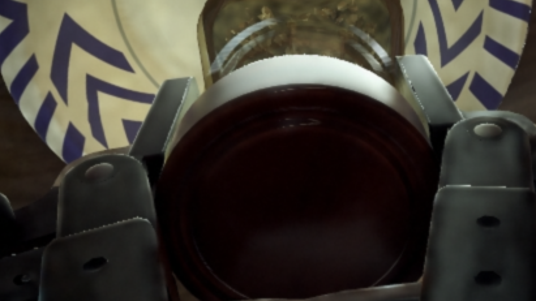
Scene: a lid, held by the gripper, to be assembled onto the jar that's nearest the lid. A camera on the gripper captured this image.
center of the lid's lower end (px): [301, 180]
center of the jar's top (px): [302, 142]
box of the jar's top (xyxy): [200, 45, 403, 226]
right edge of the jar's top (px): [403, 149]
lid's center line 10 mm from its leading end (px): [303, 214]
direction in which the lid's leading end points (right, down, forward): [-0.06, -0.47, 0.88]
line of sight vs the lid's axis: 30.4°
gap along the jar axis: 0.014 m
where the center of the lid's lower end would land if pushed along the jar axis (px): [304, 140]
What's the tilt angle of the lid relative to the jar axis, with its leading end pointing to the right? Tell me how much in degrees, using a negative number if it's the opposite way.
-3.2
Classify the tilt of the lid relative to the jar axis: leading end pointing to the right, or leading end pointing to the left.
left
